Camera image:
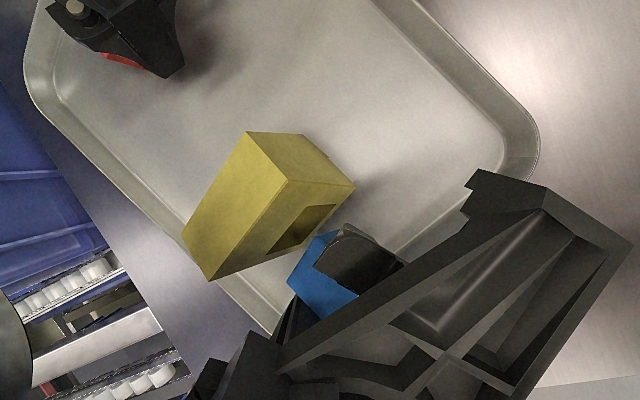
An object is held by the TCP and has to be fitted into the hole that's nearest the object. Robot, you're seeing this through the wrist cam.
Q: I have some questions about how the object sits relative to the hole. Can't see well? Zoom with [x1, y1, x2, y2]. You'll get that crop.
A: [250, 150, 390, 290]
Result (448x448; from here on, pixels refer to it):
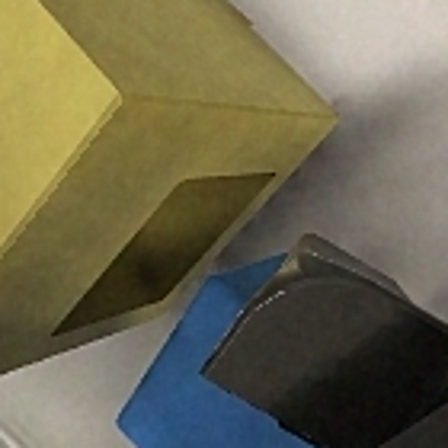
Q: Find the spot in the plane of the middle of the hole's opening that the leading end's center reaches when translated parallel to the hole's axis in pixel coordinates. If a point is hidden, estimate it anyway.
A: (158, 273)
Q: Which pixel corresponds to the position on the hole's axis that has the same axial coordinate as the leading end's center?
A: (219, 308)
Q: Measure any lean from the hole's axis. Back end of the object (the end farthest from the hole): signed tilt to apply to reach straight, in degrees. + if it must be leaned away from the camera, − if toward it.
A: 5°
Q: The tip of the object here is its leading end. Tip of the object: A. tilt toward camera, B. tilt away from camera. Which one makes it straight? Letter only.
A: A
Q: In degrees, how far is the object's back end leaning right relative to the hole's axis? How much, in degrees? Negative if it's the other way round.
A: 8
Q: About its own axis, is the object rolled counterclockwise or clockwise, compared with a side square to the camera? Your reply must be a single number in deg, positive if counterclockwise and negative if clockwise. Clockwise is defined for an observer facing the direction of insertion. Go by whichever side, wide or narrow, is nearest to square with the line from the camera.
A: 29
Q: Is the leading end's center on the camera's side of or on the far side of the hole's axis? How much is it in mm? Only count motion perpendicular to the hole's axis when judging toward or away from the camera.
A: Unclear from this view: probably between 3.0 mm to the far side and 13.0 mm to the far side. I'd look again from closer, or from another side.
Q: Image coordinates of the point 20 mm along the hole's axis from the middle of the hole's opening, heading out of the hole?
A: (234, 326)
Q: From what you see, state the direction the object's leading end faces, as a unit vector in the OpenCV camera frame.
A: [-0.72, -0.58, 0.37]
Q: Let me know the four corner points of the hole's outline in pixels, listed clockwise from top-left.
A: (181, 179), (278, 172), (162, 300), (46, 339)
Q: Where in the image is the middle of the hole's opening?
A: (170, 249)
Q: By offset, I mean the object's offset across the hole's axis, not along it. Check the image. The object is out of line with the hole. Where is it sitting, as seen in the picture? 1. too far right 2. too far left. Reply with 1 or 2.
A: 2
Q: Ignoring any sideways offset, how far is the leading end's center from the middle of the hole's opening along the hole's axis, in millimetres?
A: 15.4 mm
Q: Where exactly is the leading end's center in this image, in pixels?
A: (204, 330)
